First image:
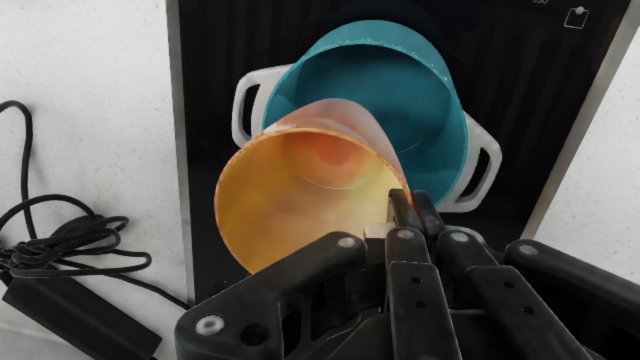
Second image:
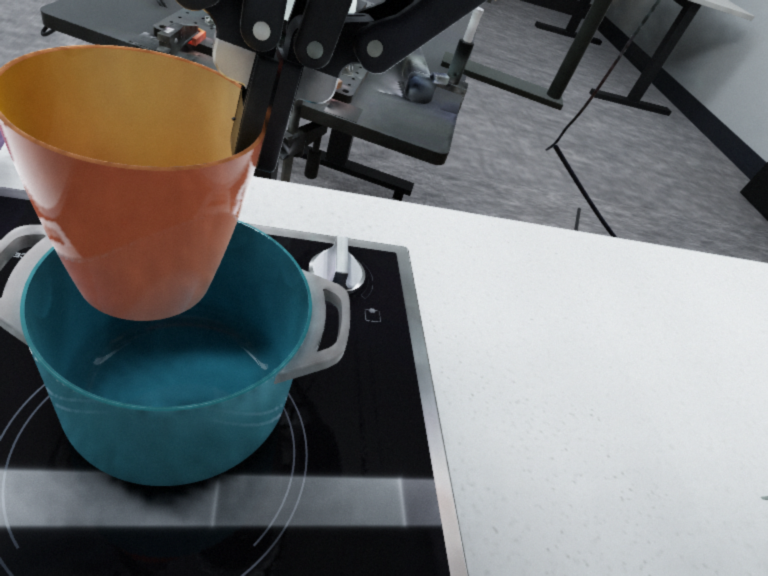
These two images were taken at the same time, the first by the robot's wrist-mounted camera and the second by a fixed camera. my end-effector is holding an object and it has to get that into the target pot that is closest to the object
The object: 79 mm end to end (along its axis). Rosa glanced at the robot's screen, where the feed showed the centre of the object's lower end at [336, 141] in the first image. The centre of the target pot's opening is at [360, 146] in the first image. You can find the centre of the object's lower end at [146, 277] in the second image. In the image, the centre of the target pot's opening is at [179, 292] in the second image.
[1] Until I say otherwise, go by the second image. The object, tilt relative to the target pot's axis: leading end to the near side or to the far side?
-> Near side

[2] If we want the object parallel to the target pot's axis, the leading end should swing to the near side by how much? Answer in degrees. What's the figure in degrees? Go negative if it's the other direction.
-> -2

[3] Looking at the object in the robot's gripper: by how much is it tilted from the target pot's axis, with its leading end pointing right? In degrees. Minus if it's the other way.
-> -1

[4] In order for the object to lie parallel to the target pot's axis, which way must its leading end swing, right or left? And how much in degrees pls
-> Right, 1°

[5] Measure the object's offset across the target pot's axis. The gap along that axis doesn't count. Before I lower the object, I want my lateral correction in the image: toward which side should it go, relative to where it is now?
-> The right.

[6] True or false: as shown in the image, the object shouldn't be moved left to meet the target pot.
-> True

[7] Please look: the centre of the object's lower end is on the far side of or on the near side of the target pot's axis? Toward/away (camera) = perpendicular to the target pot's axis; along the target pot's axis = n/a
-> Far side

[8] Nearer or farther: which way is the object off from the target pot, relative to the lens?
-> Farther
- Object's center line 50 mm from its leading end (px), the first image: [322, 186]
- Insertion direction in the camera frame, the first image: [0.18, -0.50, 0.84]
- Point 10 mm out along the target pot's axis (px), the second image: [179, 275]
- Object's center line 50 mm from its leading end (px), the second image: [143, 176]
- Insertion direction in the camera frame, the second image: [-0.26, 0.68, 0.68]
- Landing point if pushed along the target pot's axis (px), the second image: [147, 284]
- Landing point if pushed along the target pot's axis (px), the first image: [337, 138]

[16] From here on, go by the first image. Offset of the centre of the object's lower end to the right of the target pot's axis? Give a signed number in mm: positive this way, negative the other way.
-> -13.5

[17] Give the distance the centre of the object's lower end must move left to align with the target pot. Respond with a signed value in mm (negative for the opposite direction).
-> -13.5
